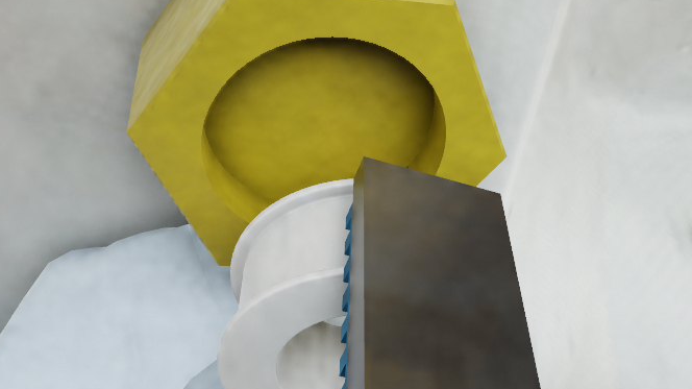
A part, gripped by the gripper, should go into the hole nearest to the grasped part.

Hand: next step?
Swing the part's tail end 8 deg to the right and 4 deg toward the viewer, pivoting on its leading end. Shift the part 2.4 mm to the left and 6.4 mm toward the viewer. Then slide it straight in.

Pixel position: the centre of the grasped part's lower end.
(365, 277)

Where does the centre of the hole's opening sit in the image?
(325, 147)

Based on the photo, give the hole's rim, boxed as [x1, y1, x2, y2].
[201, 37, 446, 240]

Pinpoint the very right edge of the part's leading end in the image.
(501, 266)

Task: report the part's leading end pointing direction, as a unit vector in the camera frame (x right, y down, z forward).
[0.00, -0.66, 0.75]

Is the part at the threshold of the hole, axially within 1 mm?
no

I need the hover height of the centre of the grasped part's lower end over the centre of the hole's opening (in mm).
22.8

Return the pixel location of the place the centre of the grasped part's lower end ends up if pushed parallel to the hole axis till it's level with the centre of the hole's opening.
(346, 177)
